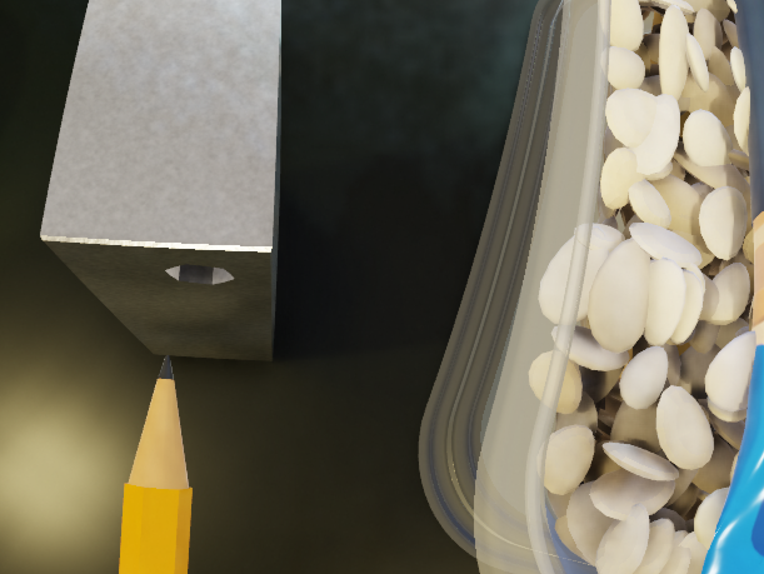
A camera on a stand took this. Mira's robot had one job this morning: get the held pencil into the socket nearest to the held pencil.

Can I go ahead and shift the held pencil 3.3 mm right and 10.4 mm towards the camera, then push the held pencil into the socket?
Not yet. That move goes the wrong way. Tilt the held pencil's tail end 3 degrees towards the camera, pivoting on its leading end. Move the held pencil 3.3 mm right and 10.4 mm away from the camera. Then slide it straight in.
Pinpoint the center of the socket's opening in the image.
(200, 274)
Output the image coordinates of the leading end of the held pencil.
(167, 355)
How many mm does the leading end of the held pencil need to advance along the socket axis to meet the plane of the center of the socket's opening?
13.6 mm
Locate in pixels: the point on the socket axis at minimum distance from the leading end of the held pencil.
(192, 369)
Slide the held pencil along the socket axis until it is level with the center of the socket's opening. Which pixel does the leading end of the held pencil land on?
(177, 250)
